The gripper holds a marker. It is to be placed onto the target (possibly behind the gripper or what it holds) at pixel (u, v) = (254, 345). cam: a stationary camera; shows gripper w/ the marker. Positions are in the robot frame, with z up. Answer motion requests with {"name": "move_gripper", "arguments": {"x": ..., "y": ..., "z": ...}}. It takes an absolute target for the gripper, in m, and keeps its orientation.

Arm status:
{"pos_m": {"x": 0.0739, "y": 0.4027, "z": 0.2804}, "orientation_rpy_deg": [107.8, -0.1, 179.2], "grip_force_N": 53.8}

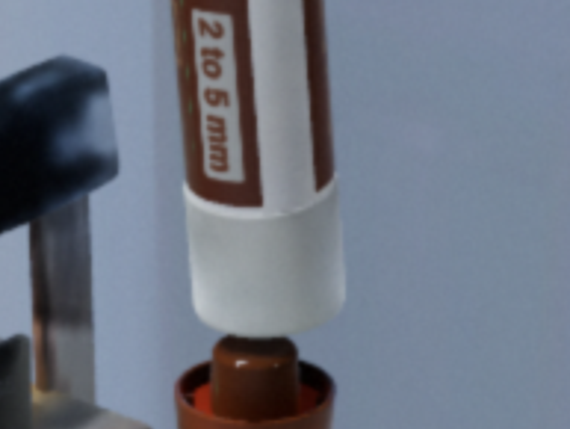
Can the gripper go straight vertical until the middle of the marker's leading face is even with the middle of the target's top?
{"name": "move_gripper", "arguments": {"x": 0.0739, "y": 0.4027, "z": 0.2774}}
